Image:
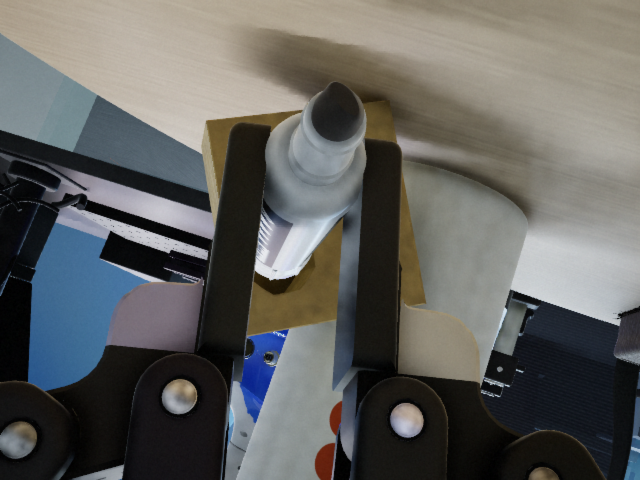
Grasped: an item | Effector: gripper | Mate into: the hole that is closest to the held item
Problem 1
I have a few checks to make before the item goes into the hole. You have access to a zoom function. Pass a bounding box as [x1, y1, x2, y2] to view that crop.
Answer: [120, 110, 350, 340]
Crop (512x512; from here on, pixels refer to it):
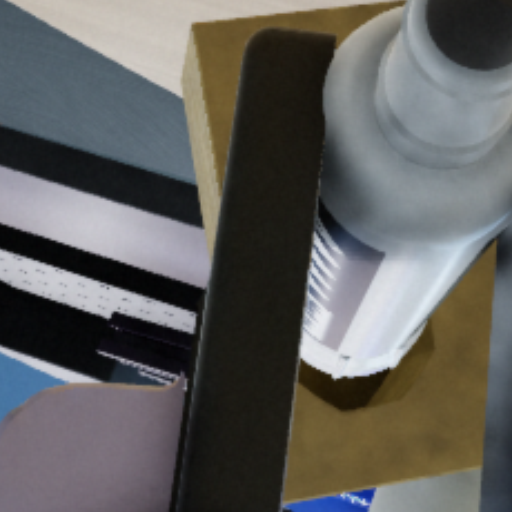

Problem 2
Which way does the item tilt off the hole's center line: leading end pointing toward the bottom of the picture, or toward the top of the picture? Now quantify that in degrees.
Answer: 3 deg down

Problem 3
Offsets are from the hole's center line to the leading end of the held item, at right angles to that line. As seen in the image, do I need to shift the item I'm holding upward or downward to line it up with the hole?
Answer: downward

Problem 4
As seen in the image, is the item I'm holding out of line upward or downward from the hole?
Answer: upward

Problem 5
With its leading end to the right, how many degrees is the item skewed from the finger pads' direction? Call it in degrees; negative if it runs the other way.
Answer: -2

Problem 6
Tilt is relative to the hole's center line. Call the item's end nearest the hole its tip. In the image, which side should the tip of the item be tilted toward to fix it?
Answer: Left

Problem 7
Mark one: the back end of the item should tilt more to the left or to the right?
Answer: right

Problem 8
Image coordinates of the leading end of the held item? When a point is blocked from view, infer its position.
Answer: [350, 302]

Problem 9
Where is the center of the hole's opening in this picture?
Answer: [358, 332]

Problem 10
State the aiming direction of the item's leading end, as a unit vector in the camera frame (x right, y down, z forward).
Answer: [-0.13, 0.15, 0.98]

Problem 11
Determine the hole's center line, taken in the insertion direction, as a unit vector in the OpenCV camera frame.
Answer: [-0.21, 0.10, 0.97]

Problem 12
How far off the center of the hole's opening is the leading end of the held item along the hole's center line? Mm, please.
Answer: Unclear when looking along the axis: probably 24 to 49 mm. A side view would settle it.

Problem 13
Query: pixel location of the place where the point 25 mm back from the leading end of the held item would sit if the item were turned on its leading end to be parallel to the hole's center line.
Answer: [384, 281]

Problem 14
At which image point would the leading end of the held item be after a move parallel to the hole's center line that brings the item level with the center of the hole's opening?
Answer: [314, 325]
